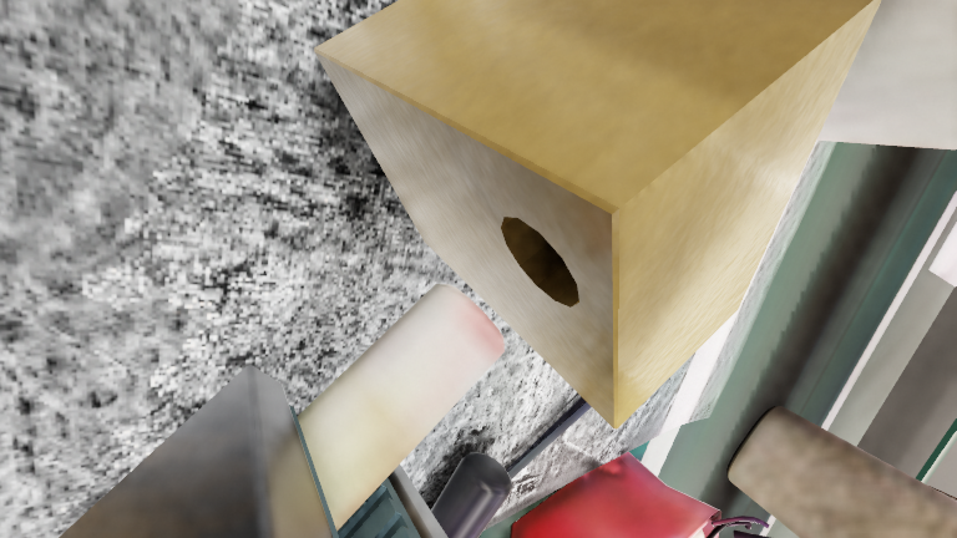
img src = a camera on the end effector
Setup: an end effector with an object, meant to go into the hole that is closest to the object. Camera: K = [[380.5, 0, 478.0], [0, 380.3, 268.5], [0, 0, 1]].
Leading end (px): (475, 312)
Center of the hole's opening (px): (537, 262)
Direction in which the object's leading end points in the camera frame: [0.70, -0.68, 0.23]
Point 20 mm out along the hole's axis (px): (416, 360)
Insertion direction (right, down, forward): [0.77, -0.60, 0.20]
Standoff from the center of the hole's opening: 10.4 mm
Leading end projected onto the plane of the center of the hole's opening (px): (533, 265)
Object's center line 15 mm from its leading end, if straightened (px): (382, 387)
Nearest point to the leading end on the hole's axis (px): (477, 311)
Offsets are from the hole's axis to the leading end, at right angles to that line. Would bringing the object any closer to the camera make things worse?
No
